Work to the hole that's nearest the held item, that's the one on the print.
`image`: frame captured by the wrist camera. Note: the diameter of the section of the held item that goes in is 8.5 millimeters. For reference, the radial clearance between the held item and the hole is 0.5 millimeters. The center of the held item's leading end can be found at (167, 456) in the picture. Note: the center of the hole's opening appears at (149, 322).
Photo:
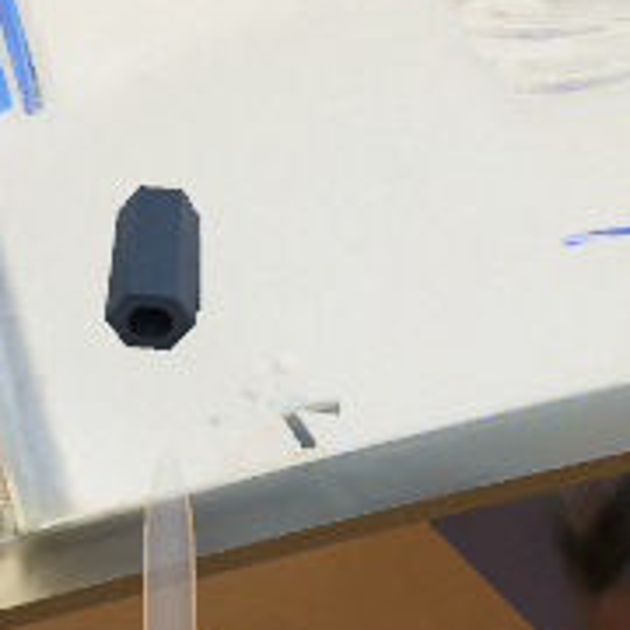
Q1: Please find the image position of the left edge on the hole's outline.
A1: (126, 321)
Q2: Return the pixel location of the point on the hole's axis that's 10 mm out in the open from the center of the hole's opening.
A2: (147, 357)
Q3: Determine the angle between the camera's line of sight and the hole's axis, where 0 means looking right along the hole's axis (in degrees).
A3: 45°
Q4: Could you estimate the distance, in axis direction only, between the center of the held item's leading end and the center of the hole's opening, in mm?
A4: 36.5 mm
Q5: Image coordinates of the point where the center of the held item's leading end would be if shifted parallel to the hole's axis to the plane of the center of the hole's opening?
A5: (176, 316)
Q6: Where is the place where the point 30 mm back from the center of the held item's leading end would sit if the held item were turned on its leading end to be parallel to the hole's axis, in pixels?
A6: (159, 597)
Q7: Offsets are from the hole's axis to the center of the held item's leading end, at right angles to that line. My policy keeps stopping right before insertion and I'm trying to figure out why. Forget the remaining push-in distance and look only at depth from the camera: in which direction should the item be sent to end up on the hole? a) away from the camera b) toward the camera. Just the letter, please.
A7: a
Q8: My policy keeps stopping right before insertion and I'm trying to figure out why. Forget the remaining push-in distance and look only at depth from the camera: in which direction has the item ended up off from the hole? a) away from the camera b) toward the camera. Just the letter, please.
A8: b
